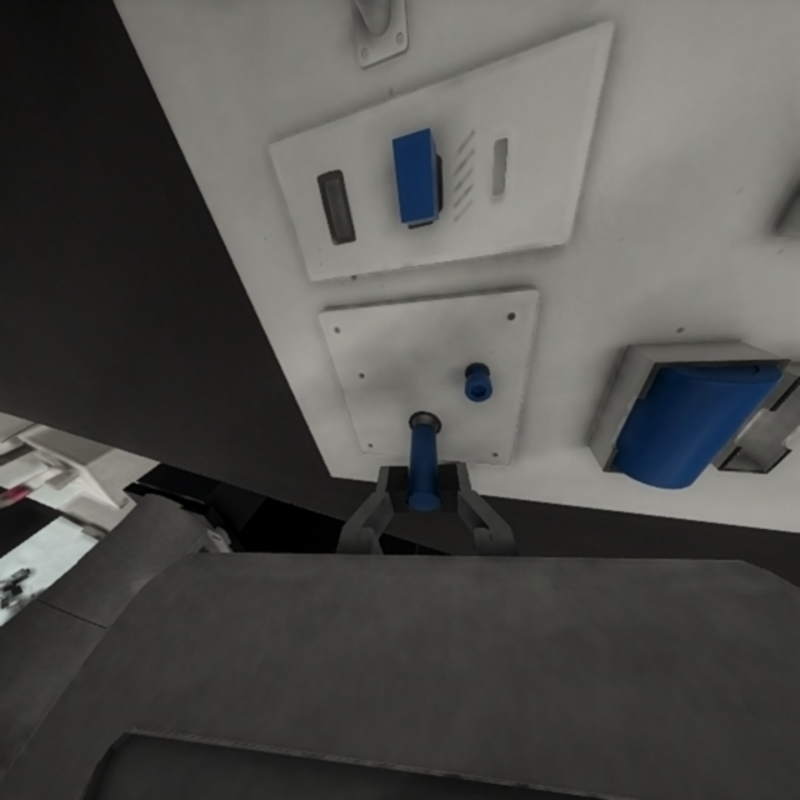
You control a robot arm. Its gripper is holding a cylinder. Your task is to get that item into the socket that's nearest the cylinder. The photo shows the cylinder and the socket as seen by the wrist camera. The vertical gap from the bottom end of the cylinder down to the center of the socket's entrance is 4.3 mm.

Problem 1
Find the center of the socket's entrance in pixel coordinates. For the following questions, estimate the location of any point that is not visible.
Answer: (425, 424)
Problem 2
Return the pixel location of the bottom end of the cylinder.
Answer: (423, 432)
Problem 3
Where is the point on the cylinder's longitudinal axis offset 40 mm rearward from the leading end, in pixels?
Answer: (423, 483)
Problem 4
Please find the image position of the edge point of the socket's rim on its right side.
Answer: (437, 427)
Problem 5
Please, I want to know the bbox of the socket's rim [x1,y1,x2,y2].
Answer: [412, 414, 438, 434]
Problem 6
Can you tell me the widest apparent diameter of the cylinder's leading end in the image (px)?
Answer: 24 px
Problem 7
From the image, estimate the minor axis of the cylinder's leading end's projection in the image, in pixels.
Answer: 18 px
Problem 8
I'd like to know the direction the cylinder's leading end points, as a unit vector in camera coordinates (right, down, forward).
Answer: [0.08, -0.55, 0.83]
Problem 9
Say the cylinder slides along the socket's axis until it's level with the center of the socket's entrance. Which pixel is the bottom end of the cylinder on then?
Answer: (424, 428)
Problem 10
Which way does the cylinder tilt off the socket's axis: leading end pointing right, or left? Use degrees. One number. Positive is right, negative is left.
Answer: -9
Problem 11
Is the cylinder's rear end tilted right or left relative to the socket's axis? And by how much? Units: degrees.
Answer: right, 9°
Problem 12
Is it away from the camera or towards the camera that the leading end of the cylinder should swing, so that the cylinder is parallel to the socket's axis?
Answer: towards
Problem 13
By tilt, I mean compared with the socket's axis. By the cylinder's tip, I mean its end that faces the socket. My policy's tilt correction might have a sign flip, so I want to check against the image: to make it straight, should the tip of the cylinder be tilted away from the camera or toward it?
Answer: The tip should be tilted toward the camera.
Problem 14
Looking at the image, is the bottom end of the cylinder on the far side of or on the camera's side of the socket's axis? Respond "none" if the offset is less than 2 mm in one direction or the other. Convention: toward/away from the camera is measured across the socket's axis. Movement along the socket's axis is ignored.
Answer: far side
